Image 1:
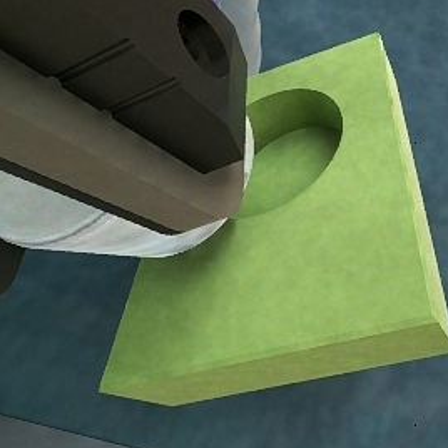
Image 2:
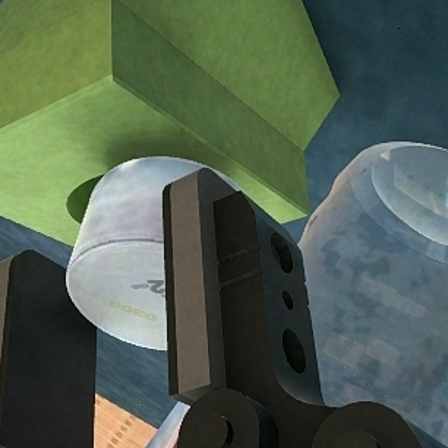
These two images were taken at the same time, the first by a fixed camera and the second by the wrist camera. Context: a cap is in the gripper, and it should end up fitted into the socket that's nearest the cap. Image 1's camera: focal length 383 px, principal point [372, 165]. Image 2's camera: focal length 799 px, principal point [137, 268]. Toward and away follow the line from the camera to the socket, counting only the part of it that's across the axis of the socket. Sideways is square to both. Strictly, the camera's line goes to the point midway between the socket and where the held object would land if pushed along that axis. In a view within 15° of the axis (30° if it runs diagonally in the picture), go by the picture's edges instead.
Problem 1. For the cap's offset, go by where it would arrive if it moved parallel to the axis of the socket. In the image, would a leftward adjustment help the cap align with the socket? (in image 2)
Yes
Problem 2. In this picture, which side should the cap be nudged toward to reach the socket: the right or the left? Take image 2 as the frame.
It should be nudged toward the left.
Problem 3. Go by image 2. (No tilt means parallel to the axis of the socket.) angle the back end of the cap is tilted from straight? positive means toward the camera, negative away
+17.7°
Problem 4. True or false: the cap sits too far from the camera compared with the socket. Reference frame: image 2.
False
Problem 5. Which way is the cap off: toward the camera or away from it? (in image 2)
Toward the camera, 13.6 mm.
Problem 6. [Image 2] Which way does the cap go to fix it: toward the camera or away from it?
Away from the camera, 13.6 mm.
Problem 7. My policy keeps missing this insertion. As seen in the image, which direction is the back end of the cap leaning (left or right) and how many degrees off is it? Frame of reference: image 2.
Left, 12.0 degrees
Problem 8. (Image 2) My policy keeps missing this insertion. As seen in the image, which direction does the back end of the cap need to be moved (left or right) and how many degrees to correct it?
Right, 12.0 degrees
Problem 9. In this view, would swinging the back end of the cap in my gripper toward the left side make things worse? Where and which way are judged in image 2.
Yes
